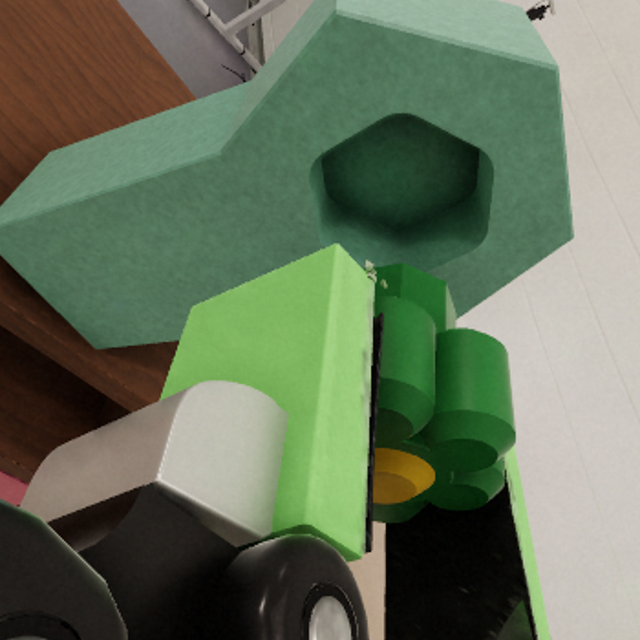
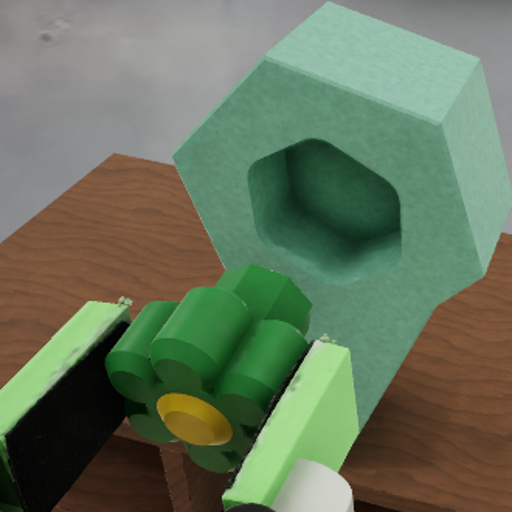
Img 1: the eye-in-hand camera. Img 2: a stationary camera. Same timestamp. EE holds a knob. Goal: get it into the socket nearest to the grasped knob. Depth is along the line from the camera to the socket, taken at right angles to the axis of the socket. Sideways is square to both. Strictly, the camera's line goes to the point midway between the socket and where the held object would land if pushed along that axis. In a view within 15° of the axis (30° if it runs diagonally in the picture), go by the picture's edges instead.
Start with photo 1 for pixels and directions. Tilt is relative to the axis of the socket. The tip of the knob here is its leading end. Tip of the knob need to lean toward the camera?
No
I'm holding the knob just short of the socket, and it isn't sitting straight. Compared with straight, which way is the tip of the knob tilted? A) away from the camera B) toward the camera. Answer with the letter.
B
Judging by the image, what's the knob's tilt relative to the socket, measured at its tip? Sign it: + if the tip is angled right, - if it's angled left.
5°
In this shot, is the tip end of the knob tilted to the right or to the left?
It's tilted to the right.
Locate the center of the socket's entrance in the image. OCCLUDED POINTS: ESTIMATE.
(402, 205)
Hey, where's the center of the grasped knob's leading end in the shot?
(396, 305)
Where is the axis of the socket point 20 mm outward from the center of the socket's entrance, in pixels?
(405, 264)
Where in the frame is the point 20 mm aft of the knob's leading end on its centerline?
(387, 400)
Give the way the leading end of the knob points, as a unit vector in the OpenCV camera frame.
[0.06, -0.72, 0.69]
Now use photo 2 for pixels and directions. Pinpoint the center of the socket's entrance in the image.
(324, 216)
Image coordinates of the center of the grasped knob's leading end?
(267, 300)
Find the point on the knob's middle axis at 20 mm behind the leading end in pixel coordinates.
(224, 370)
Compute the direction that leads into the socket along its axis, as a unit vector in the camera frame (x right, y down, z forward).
[0.25, -0.55, 0.80]
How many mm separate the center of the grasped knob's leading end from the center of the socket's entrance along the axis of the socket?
31 mm
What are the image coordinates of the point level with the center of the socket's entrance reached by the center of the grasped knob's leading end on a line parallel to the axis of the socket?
(323, 222)
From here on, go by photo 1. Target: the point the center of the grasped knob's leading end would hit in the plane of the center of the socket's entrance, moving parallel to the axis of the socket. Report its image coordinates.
(394, 207)
